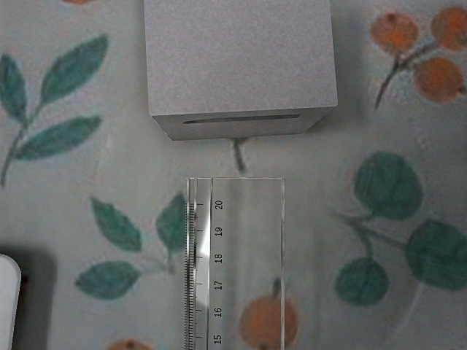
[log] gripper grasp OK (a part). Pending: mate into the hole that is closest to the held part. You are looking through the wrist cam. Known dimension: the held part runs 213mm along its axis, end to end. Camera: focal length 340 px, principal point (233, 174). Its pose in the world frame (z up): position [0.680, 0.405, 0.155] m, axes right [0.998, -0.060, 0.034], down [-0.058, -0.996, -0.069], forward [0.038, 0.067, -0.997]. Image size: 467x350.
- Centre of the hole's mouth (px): (241, 118)
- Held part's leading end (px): (234, 176)
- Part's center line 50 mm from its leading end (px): (234, 311)
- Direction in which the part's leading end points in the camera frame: [0.00, -1.00, 0.02]
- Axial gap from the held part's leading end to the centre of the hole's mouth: 20 mm
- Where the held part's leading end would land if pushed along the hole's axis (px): (231, 124)
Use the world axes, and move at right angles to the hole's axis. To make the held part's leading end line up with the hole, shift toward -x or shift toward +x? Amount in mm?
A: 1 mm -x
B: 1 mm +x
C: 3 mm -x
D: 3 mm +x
D
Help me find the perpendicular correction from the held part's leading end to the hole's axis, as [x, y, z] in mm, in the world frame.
[3.5, 0.0, 8.2]
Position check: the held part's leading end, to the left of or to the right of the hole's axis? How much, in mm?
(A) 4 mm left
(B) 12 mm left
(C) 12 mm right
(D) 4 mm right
A
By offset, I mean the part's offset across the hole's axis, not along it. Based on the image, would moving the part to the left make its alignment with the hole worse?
Yes
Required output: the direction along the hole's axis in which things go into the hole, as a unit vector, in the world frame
[0.00, 1.00, 0.00]
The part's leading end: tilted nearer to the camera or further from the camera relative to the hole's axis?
Nearer
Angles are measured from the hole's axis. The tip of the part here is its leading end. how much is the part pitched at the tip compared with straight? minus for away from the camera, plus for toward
+3°
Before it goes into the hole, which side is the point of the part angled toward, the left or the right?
It's angled toward the right.
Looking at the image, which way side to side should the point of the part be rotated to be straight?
Left
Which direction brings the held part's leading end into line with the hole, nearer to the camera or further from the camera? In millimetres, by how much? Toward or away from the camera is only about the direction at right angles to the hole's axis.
Nearer, 8 mm
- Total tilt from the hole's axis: 5°
